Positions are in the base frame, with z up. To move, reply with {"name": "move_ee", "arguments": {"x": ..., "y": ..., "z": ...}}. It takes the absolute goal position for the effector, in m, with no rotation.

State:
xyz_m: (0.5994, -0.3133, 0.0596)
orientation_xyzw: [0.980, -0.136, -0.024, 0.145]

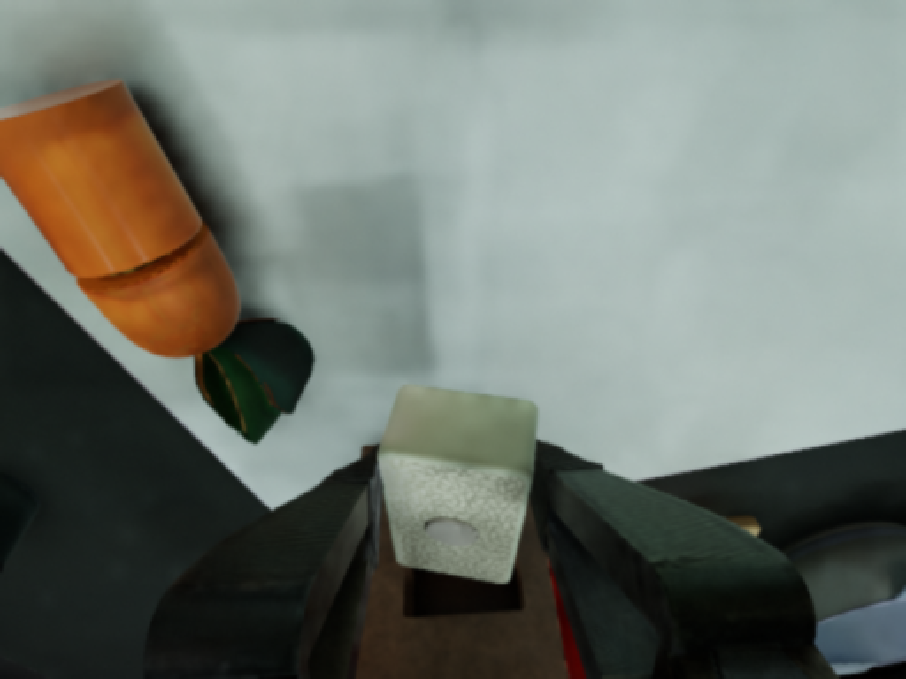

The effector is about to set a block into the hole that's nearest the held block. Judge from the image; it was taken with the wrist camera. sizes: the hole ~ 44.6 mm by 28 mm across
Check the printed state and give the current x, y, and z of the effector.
(0.5994, -0.3133, 0.0596)
